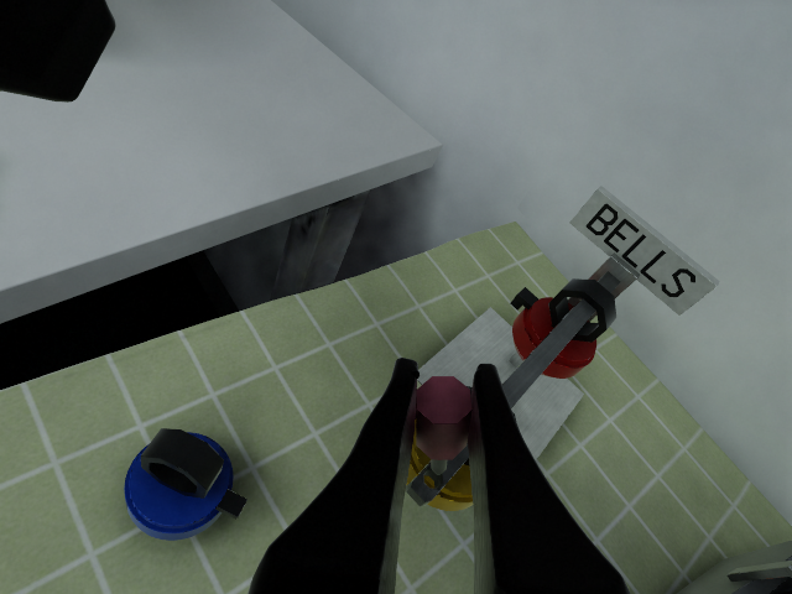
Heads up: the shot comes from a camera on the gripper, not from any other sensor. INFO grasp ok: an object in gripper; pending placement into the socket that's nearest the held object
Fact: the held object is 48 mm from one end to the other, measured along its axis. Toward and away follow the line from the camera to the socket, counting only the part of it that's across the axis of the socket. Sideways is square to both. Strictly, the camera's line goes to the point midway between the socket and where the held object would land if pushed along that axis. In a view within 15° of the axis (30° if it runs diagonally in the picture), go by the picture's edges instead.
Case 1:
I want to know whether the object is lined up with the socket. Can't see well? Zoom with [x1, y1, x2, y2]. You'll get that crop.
[390, 400, 520, 530]
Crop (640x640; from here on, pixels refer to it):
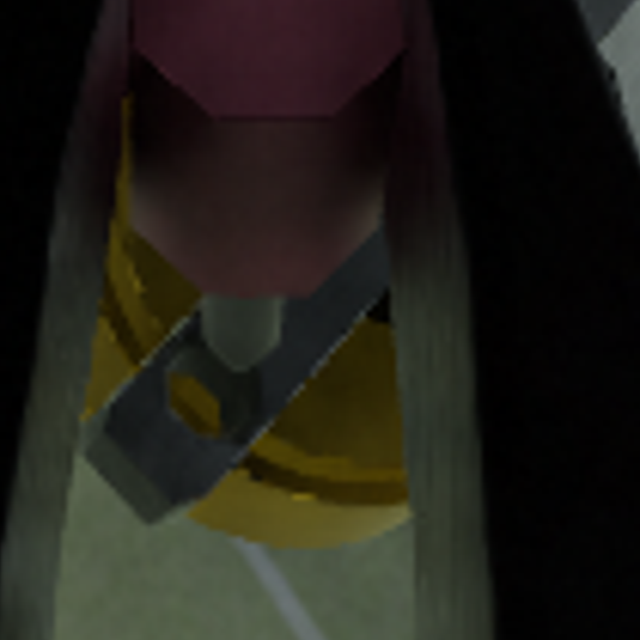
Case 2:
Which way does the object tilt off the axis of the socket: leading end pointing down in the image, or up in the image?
Down
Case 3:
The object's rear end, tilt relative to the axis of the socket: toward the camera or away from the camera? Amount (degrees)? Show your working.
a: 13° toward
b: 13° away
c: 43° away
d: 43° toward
Leading end at (238, 357)
30 mm back along its center line: (254, 151)
If it were straight, that would be at (433, 187)
The difference has a component of 94.7 px toward the camera
At about 13.54 px/mm, that's 94.7 / 13.54 = 7.0 mm
Its rear end leans asin(7.0 / 30) = 13° that way, so its leading end points away from the camera
So: a
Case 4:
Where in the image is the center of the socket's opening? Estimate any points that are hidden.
(212, 388)
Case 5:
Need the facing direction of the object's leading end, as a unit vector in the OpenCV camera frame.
[0.03, 0.66, 0.75]
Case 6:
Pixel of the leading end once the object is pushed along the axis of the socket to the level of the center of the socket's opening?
(212, 379)
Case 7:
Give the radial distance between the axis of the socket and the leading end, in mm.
0.6 mm
